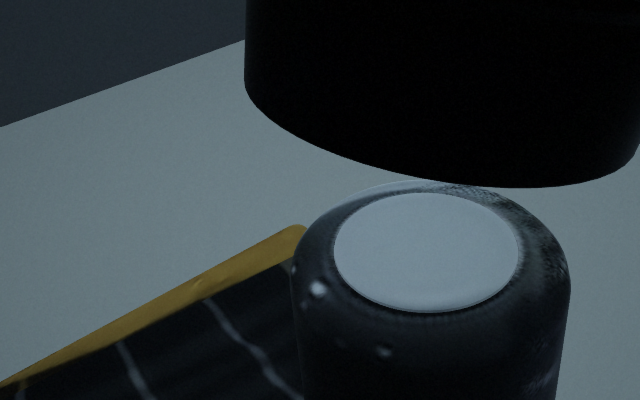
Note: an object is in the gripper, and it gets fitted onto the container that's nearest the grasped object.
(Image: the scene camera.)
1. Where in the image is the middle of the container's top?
(421, 244)

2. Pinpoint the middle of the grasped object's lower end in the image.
(432, 94)

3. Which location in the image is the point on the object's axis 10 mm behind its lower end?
(446, 31)

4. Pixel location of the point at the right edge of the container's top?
(546, 244)

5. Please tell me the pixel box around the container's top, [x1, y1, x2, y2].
[305, 179, 546, 335]

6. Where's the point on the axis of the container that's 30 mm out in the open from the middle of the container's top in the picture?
(420, 151)

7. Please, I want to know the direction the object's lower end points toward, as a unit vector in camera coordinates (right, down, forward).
[-0.10, 0.85, 0.52]

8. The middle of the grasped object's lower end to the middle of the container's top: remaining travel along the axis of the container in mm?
61.6 mm

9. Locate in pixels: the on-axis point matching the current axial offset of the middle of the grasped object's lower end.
(417, 24)

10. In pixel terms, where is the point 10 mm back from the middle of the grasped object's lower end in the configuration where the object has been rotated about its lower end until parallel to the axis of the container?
(432, 32)

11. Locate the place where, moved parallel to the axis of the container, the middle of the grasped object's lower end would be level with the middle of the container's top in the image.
(432, 347)

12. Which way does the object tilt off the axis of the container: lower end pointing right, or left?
left

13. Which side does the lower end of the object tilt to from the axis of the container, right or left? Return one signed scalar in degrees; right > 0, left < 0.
-12.0

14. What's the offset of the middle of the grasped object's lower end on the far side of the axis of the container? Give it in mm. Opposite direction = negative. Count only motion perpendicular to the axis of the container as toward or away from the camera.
-36.0

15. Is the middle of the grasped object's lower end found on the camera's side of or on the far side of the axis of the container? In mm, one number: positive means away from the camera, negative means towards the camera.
-36.0

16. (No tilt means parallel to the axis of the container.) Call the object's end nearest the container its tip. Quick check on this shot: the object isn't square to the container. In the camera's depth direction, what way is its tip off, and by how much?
Toward the camera, 5.4°

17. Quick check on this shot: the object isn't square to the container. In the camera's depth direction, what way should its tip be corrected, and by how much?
Away from the camera, 5.4°
